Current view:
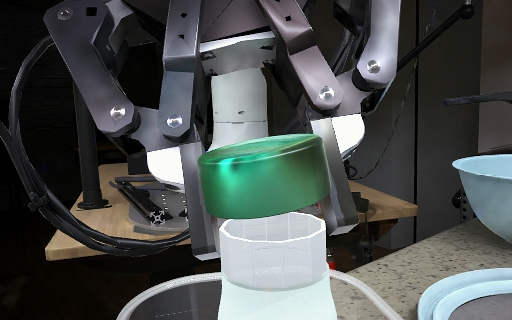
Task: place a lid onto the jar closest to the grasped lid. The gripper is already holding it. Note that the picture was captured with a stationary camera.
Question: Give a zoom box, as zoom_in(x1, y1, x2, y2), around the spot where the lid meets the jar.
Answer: zoom_in(200, 120, 400, 320)
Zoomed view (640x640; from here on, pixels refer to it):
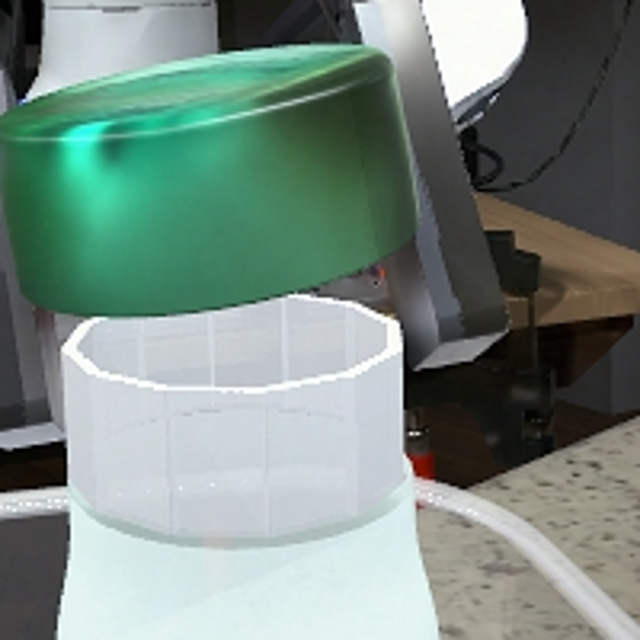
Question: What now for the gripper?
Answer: Tilt the lid's rear end 8° right, pivoting on its leading end. Move the lid 1.3 mm right and 3.9 mm away from the camera. Then slide it straight on.
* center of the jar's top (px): [233, 336]
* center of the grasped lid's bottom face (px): [217, 249]
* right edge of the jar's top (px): [403, 330]
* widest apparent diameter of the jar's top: 337 px
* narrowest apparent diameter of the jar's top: 100 px
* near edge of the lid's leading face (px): [220, 311]
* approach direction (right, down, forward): [0.04, 0.99, 0.13]
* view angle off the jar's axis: 73°
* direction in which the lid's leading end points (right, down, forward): [0.17, 0.97, 0.16]
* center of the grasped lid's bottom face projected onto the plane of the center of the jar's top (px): [221, 347]
